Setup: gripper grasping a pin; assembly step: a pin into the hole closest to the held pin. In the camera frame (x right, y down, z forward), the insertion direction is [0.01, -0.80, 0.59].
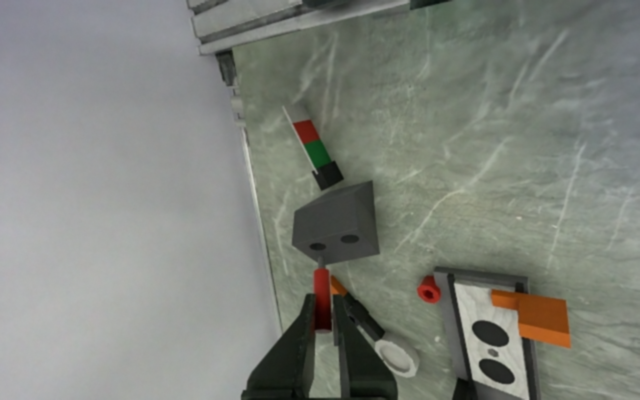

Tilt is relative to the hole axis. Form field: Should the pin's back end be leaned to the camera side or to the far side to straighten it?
The back end should be leaned 4° to the far side.
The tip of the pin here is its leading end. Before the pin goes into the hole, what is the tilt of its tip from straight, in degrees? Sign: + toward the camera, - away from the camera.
-4°
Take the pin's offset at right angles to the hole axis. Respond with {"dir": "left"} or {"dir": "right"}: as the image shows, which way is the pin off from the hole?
{"dir": "right"}
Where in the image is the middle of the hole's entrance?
(317, 246)
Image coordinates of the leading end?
(321, 256)
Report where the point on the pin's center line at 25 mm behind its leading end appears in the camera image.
(322, 286)
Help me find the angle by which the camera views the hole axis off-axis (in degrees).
64
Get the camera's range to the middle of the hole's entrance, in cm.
21.3 cm
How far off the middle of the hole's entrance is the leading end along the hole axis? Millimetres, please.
10.4 mm
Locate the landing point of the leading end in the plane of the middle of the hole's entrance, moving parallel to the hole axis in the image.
(321, 244)
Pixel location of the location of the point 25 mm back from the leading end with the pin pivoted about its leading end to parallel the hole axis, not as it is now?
(321, 287)
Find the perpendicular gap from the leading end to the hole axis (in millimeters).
5.5
